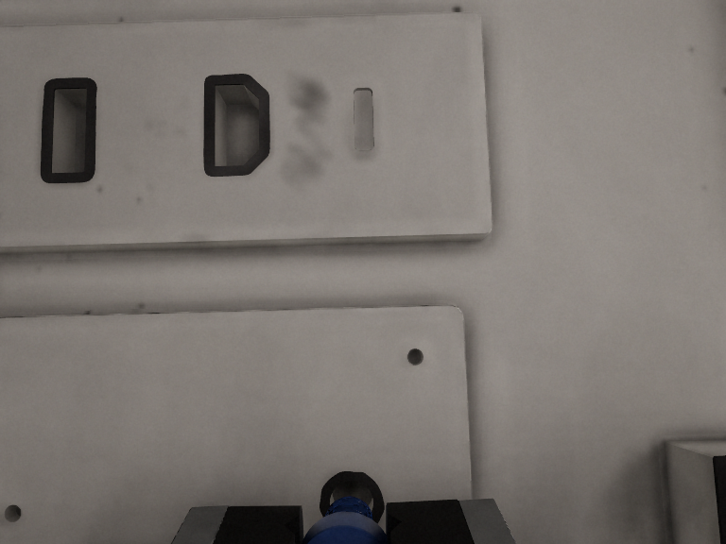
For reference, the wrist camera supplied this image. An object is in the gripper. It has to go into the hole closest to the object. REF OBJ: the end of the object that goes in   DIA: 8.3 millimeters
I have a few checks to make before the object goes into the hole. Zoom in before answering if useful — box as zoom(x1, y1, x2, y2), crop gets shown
zoom(300, 424, 420, 544)
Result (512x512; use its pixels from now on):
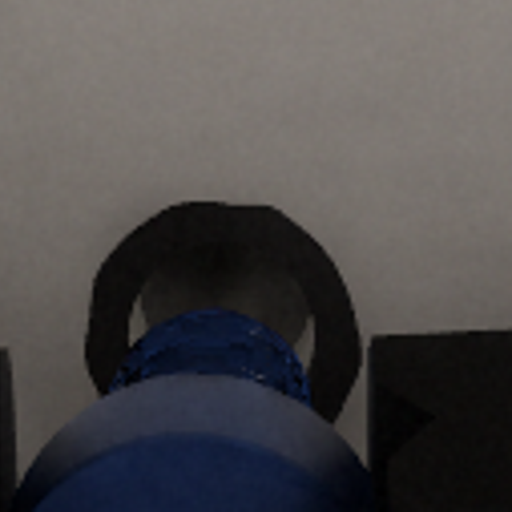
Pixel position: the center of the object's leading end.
(210, 412)
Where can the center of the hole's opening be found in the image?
(221, 338)
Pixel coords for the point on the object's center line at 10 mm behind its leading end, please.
(204, 482)
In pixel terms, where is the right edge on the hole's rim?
(315, 338)
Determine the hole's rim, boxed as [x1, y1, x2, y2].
[127, 241, 315, 435]
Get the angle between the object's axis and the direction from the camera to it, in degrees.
14
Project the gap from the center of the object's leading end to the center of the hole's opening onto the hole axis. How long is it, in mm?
Unclear when looking along the axis: probably 12 to 26 mm. A side view would settle it.
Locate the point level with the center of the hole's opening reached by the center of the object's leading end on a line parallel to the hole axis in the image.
(223, 291)
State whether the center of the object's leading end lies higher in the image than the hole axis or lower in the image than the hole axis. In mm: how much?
2.2 mm higher
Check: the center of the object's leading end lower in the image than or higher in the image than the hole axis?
Higher
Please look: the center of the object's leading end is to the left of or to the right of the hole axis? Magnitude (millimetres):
0.1 mm right
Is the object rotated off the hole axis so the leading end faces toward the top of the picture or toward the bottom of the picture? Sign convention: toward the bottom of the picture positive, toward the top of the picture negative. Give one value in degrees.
1
